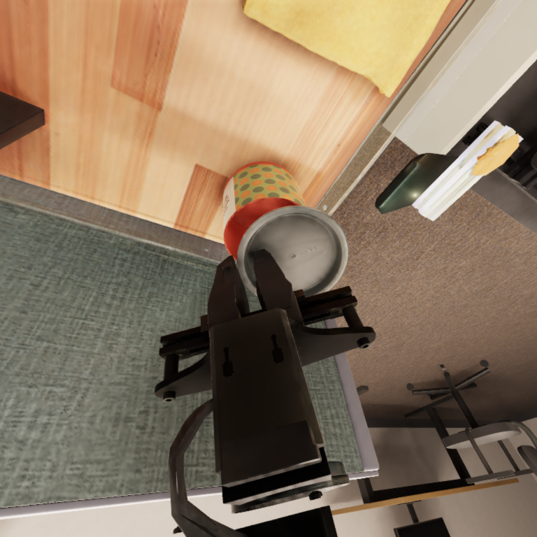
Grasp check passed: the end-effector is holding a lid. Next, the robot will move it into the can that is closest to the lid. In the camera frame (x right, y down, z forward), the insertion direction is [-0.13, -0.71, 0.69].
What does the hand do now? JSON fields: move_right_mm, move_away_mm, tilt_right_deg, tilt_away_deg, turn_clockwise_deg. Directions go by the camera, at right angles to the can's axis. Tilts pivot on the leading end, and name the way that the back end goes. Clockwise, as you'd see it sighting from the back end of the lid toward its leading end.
{"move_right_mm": -11.5, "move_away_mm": 5.4, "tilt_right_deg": 0, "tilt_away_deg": 16, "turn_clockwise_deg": 0}
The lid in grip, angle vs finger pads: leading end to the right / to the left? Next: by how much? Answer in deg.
4° right
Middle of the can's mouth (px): [269, 237]
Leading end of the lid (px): [291, 256]
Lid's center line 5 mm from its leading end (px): [292, 259]
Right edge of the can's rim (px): [312, 227]
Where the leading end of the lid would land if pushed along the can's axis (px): [283, 227]
